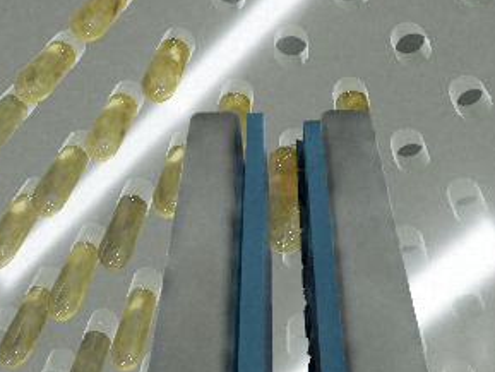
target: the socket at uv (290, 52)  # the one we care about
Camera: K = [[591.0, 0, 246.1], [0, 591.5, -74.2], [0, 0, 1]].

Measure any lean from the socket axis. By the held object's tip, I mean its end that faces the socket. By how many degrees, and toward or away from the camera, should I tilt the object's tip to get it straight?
3 degrees, toward the camera.

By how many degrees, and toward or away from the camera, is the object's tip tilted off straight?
3 degrees, away from the camera.

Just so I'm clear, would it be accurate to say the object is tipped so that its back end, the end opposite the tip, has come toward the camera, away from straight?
Yes

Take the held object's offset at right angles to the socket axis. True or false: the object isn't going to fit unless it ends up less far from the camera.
True

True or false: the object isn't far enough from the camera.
False

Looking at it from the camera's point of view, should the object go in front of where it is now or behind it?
front
